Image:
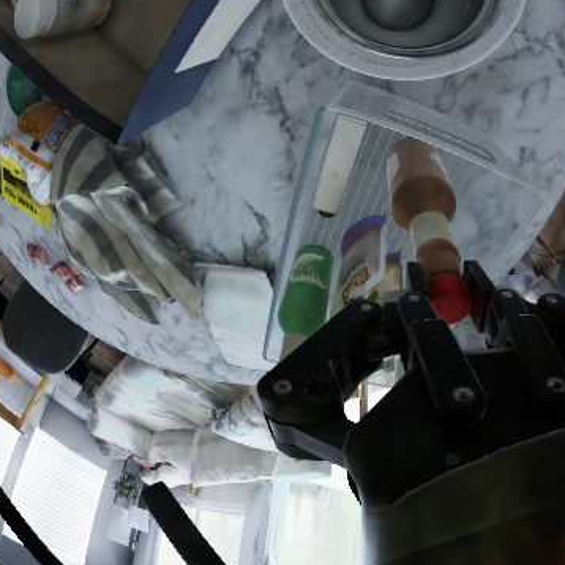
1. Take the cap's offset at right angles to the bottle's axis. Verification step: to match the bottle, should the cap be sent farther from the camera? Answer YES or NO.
YES
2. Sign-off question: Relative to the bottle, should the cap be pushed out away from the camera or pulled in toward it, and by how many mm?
Out away from the camera, 1.9 mm
